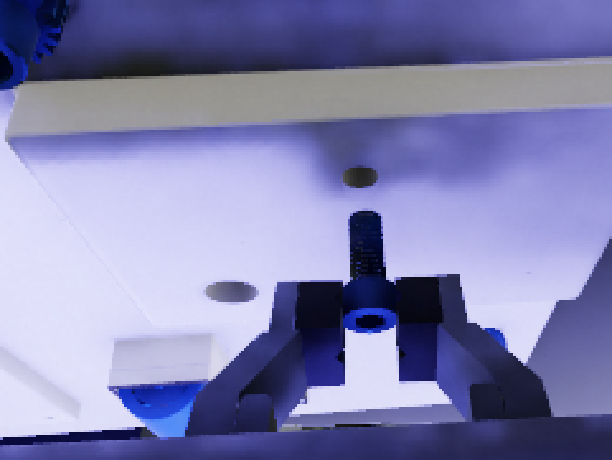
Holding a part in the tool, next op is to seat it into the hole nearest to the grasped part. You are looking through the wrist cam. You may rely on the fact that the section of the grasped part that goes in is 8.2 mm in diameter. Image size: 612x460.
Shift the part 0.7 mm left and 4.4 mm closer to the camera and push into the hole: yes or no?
No. Tilt the part's tail end 4° farther from the camera, pivoting on its leading end. Then make that move, and push it straight in.
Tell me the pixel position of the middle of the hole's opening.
(360, 177)
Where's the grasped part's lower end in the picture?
(365, 218)
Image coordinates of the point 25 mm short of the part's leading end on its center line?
(369, 309)
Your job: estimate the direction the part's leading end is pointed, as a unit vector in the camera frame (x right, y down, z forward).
[-0.07, -0.81, 0.58]
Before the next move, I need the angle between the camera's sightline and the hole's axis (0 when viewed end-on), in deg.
54°
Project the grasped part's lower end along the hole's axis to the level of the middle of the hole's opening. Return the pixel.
(363, 187)
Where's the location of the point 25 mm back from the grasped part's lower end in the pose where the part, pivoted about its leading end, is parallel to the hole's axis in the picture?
(370, 312)
